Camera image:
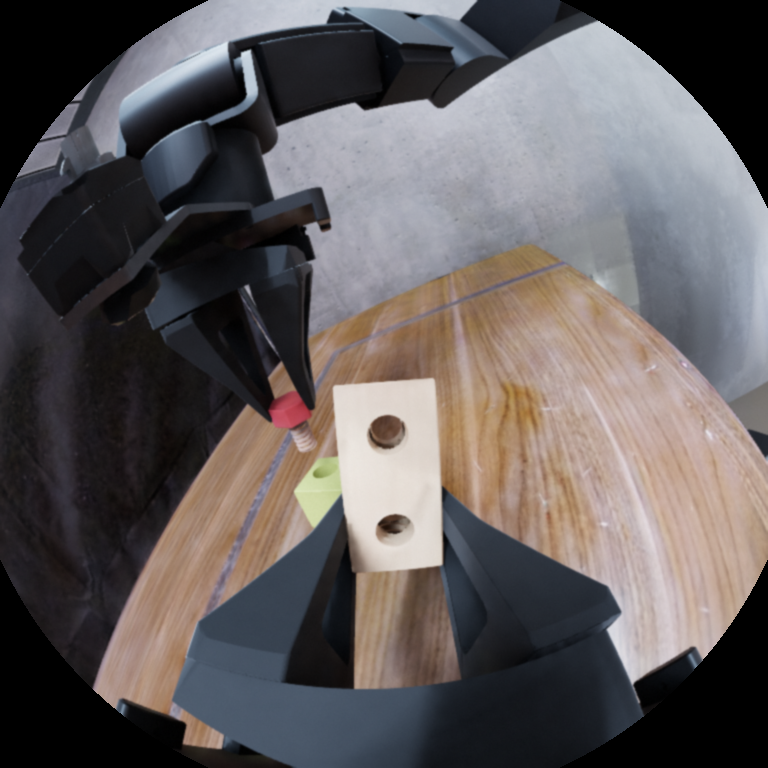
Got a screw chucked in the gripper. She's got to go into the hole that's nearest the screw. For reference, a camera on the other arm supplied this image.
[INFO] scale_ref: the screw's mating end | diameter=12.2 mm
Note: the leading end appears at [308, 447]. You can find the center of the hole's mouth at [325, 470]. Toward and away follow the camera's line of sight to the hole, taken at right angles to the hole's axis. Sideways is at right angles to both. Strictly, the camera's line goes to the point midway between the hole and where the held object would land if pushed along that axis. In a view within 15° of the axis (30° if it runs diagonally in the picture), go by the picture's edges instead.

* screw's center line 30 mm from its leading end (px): [289, 404]
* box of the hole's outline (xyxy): [312, 463, 337, 478]
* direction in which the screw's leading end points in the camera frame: [0.25, 0.89, 0.39]
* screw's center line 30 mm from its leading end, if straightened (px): [290, 402]
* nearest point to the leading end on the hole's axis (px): [314, 445]
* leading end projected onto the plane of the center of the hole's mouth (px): [319, 472]

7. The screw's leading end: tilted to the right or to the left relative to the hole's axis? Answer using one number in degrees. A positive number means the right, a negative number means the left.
+2.2

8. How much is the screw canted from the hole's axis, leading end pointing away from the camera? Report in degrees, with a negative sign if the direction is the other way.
+7.8

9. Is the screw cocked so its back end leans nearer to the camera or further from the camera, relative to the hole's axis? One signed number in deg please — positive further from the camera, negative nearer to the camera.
-7.8
